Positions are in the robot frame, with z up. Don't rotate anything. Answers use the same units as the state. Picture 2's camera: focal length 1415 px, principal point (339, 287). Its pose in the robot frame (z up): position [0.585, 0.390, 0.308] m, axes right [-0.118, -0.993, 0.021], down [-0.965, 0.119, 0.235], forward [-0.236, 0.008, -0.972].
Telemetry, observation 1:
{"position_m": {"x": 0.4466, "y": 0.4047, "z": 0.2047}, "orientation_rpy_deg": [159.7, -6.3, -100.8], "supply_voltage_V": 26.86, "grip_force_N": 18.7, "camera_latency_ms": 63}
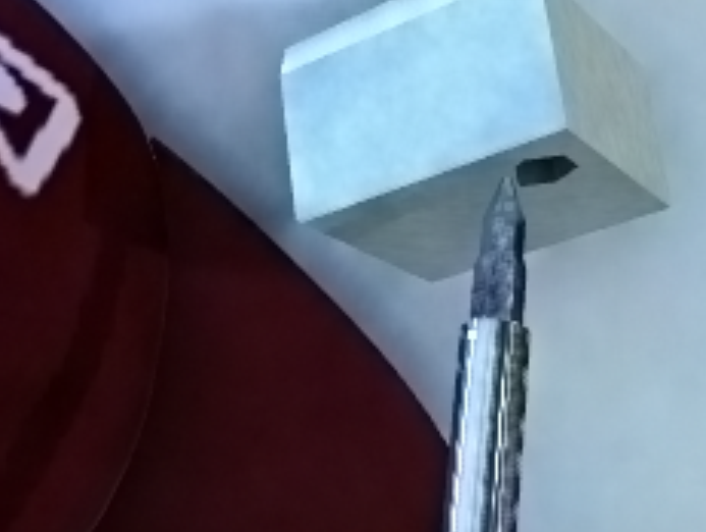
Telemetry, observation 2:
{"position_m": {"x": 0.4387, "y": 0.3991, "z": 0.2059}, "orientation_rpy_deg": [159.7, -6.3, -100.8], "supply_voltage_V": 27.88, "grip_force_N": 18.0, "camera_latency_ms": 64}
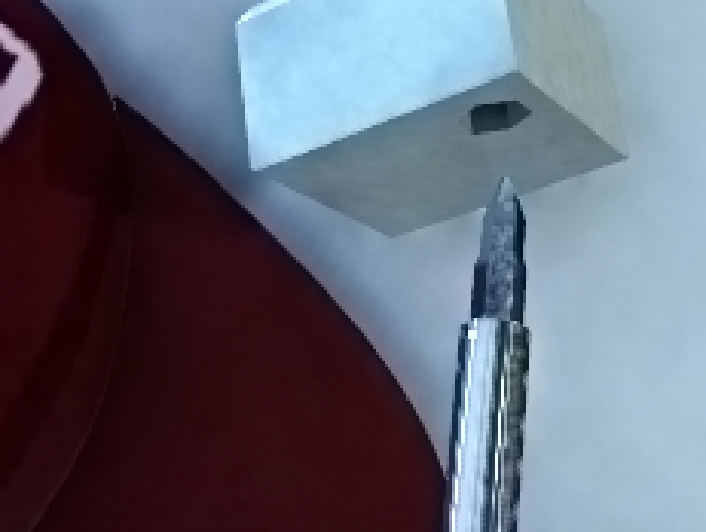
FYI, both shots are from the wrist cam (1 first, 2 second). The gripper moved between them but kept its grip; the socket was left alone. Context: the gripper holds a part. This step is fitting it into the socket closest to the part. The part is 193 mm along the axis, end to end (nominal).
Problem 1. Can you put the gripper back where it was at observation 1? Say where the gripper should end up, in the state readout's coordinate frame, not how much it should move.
{"x": 0.4466, "y": 0.4047, "z": 0.2047}
